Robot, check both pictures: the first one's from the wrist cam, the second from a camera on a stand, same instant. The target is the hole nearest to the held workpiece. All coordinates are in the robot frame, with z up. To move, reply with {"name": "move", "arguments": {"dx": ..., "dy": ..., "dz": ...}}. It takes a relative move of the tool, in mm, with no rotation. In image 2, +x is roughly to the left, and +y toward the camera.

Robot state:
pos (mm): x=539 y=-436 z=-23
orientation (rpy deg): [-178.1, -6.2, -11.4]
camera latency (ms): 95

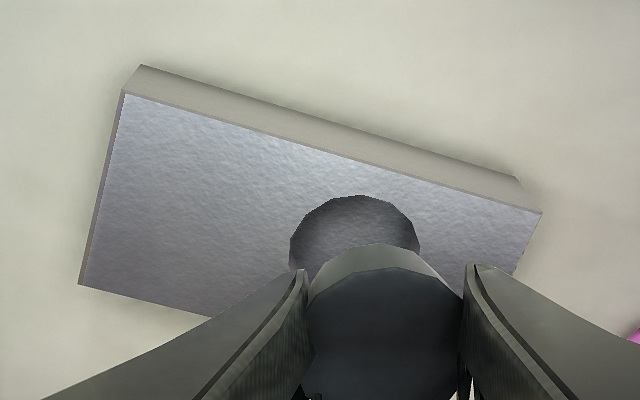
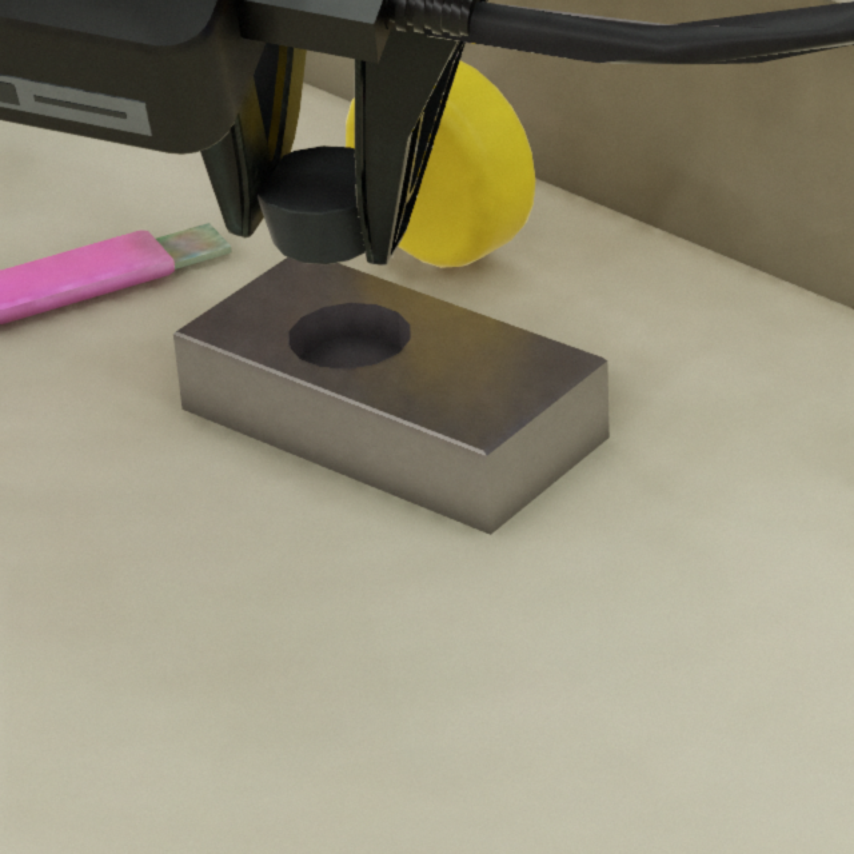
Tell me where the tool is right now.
x=539 y=-436 z=-23
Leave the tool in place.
{"name": "move", "arguments": {"dx": 0, "dy": 0, "dz": 0}}
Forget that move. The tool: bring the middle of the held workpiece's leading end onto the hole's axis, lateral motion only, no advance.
{"name": "move", "arguments": {"dx": -2, "dy": -4, "dz": 0}}
